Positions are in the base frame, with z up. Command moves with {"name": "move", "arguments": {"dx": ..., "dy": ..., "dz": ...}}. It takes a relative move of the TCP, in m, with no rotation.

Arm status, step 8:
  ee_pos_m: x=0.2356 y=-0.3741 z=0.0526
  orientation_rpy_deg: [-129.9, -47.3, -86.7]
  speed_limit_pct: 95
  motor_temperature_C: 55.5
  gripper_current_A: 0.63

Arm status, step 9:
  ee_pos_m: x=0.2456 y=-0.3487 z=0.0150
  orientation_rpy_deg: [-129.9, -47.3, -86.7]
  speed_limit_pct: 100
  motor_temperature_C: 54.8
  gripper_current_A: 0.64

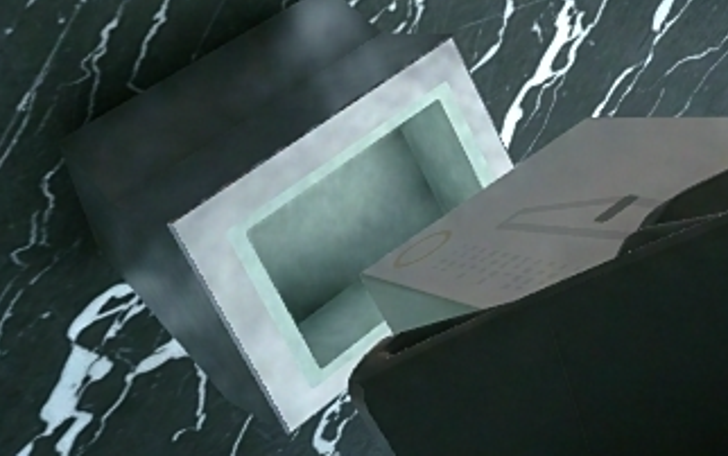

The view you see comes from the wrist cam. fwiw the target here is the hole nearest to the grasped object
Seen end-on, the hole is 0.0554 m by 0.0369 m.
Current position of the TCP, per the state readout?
x=0.2456 y=-0.3487 z=0.0150

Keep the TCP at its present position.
{"name": "move", "arguments": {"dx": 0.0000, "dy": 0.0000, "dz": 0.0000}}
